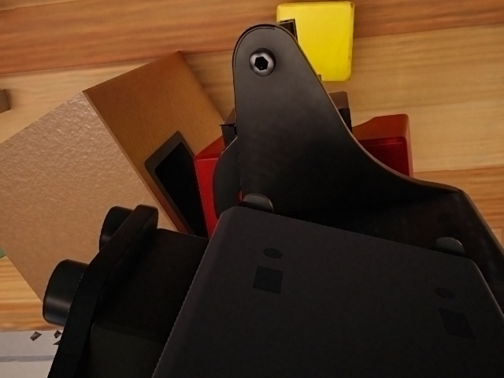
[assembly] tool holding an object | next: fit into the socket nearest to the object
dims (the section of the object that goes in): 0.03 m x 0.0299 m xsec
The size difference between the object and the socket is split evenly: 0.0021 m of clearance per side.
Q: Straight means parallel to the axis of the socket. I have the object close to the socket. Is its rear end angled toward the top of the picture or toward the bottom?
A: Bottom
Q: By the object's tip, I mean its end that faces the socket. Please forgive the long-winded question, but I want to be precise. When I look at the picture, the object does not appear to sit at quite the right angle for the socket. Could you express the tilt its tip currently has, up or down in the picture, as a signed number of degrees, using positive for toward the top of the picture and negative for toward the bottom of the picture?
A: +23°
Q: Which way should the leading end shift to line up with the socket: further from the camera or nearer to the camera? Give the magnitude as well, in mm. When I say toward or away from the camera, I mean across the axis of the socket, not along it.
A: further, 0.6 mm
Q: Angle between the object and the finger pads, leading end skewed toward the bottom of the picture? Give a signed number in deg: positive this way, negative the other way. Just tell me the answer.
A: 0
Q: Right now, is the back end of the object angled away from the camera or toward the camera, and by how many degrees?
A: Toward the camera, 5 degrees
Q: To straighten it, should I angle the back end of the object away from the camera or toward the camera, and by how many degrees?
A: Away from the camera, 5 degrees
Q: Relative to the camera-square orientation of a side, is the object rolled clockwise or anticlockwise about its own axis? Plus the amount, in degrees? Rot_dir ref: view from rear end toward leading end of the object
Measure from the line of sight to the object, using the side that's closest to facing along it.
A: anticlockwise, 18 degrees
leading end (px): (216, 187)
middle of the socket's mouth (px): (196, 197)
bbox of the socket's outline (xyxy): [153, 140, 231, 263]
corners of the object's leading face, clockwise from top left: (190, 156), (223, 131), (238, 212), (209, 248)
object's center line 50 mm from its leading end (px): (373, 177)
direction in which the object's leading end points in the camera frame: [-0.95, 0.06, 0.31]
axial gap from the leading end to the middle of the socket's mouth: 8.1 mm
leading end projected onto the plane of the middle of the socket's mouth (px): (196, 198)
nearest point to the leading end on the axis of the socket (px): (217, 186)
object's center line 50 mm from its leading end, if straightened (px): (356, 112)
